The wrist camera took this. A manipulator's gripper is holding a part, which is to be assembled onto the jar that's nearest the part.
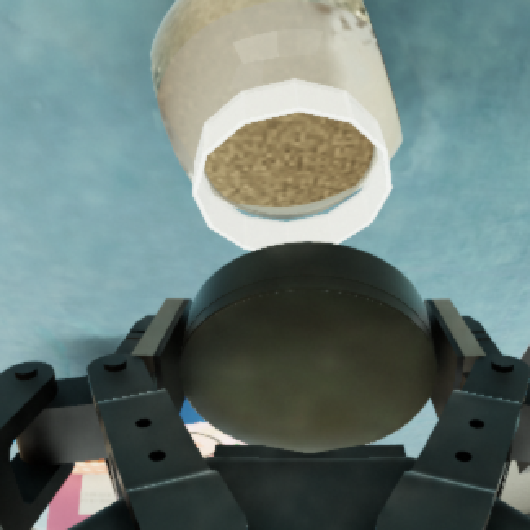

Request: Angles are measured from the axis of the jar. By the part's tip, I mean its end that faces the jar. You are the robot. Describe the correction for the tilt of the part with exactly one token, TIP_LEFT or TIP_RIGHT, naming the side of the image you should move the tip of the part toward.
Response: TIP_LEFT
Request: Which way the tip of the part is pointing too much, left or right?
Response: It points too much to the right.
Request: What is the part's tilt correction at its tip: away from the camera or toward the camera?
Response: The tip needs 13.4° toward the camera.
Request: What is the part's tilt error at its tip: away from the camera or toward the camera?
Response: The tip is off by 13.4° away from the camera.
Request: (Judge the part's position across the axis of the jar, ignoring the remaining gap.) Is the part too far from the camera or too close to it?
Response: Too far from the camera, by 18 mm.
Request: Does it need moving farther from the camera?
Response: No.
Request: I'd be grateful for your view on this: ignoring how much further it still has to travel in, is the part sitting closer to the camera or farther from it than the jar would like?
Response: farther
